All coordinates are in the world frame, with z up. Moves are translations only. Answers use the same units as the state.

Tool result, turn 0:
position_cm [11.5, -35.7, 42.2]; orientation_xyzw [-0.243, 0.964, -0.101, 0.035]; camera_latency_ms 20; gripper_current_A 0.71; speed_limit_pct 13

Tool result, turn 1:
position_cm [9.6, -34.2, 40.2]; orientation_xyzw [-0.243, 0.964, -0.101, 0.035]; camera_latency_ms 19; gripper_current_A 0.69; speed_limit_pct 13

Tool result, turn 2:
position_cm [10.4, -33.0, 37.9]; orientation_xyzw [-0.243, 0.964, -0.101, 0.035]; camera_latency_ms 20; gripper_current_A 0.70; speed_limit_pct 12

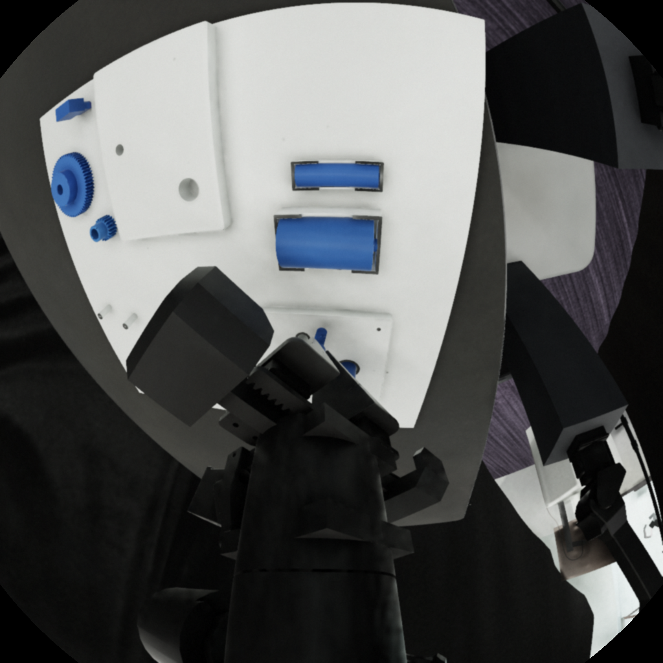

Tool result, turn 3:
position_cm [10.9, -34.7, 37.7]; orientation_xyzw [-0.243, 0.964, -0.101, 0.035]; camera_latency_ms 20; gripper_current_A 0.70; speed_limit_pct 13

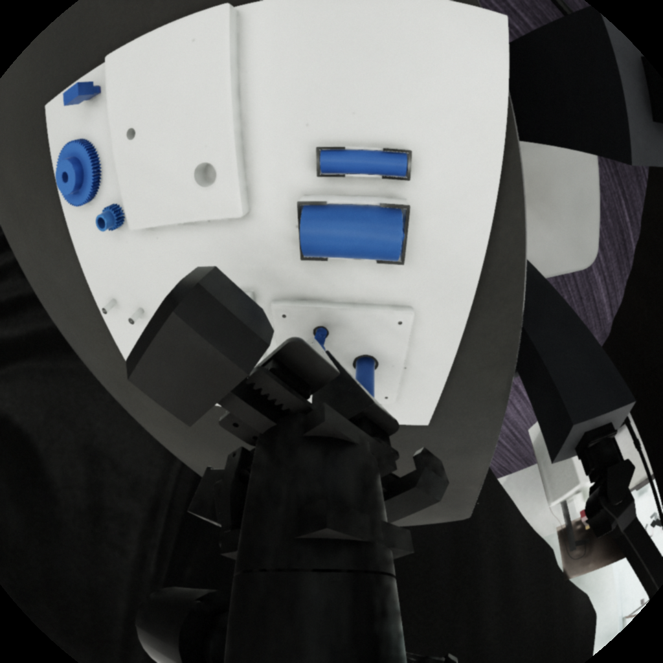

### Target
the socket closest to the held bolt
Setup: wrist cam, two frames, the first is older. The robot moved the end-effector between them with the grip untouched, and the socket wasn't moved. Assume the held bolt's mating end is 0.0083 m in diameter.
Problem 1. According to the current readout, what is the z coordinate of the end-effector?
37.7 cm
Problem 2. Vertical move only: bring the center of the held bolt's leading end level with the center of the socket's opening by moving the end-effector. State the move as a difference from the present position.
[0.0, 0.0, -0.4]
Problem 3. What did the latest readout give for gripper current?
0.70 A
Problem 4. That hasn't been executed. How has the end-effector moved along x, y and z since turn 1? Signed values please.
[1.3, -0.5, -2.5]
